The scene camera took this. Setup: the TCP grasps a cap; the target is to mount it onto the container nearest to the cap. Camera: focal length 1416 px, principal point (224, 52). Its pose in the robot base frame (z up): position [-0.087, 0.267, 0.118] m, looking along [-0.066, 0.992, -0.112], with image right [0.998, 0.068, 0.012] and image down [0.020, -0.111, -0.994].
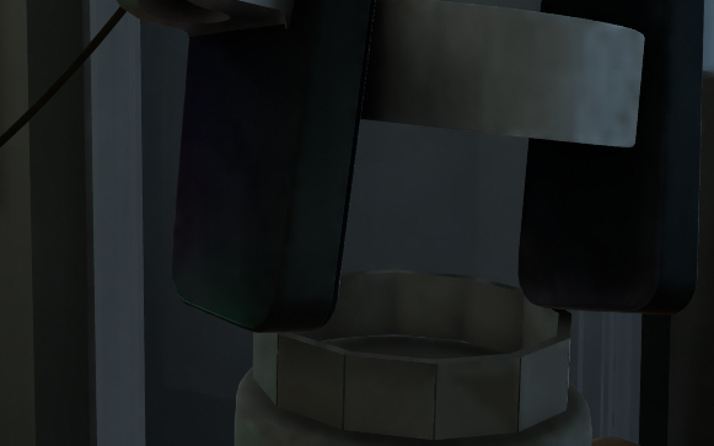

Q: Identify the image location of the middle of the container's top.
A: (411, 311)

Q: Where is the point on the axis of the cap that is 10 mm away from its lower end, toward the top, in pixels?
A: (442, 32)

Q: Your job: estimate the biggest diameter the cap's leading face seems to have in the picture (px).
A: 397

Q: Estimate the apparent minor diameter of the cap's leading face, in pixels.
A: 6

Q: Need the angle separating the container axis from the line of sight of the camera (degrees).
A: 73

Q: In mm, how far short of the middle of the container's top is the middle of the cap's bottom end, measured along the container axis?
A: 22.7 mm

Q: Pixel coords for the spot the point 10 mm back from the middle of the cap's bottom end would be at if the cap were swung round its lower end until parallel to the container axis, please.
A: (435, 32)

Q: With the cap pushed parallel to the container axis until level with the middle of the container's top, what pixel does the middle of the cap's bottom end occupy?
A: (426, 331)

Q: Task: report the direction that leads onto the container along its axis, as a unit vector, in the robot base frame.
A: [0.00, 0.00, -1.00]

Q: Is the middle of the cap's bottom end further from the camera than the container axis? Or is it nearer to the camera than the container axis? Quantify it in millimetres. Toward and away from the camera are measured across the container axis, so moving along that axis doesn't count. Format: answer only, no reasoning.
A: 7.4 mm nearer

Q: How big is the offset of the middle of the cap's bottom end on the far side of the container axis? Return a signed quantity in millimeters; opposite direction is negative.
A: -7.4

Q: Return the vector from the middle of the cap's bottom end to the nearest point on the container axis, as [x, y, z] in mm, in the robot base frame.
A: [-1.1, 7.5, 0.0]

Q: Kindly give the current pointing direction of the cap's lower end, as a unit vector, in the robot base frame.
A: [-0.09, -0.14, -0.99]

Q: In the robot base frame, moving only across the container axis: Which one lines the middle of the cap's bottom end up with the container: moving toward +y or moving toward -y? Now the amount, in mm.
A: 7.5 mm +y

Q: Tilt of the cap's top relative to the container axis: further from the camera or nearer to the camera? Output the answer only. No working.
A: further

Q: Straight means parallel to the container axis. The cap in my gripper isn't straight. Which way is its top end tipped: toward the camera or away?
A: Away from the camera.
